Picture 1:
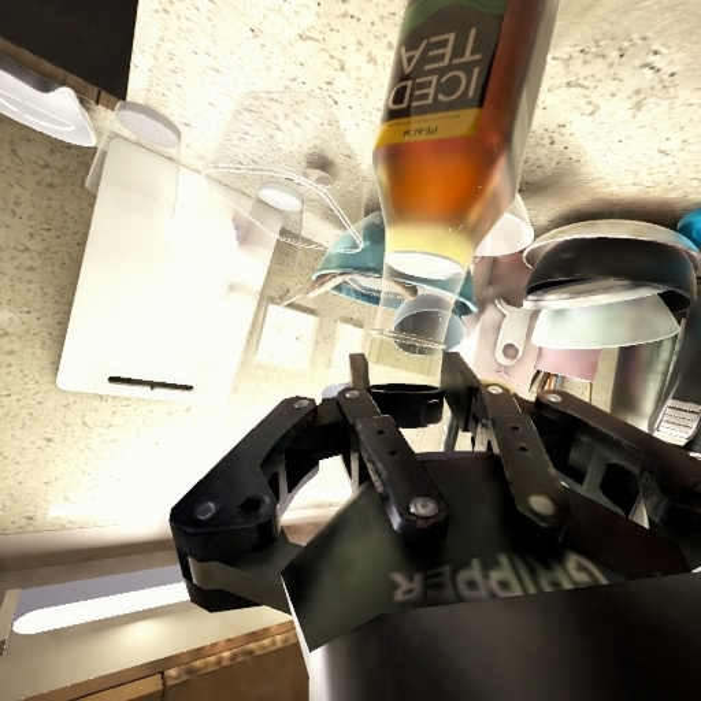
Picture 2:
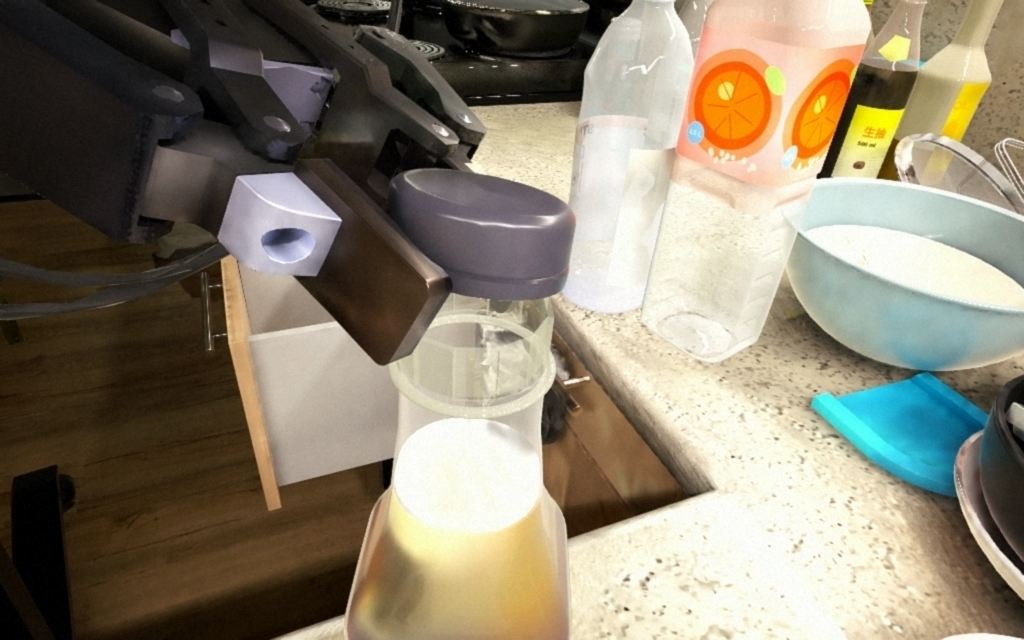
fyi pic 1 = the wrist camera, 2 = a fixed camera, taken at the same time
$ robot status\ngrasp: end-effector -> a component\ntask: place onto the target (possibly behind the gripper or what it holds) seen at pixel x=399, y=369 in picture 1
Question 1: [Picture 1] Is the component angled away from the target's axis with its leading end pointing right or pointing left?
Left

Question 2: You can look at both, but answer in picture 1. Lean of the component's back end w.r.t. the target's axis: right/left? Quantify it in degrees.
Right, 12°

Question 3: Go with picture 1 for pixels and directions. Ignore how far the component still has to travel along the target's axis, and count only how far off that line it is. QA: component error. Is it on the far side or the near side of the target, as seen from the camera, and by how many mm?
Near side, 2.0 mm

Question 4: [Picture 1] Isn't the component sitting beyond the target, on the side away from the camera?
No

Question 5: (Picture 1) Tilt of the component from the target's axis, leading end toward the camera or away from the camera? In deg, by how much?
Toward, 3°

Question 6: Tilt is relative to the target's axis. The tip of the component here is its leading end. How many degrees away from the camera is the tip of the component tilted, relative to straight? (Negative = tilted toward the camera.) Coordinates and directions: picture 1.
-3°
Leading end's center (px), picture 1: (402, 387)
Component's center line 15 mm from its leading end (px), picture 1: (402, 418)
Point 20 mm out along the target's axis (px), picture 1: (390, 409)
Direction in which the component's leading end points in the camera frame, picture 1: [0.01, -1.00, -0.01]
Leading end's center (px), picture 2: (473, 263)
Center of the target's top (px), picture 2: (473, 304)
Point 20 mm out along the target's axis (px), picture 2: (477, 220)
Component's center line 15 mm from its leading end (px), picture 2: (485, 195)
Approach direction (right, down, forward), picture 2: [-0.07, 0.83, 0.56]
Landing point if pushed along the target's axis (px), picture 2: (472, 295)
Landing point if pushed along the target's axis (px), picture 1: (406, 371)
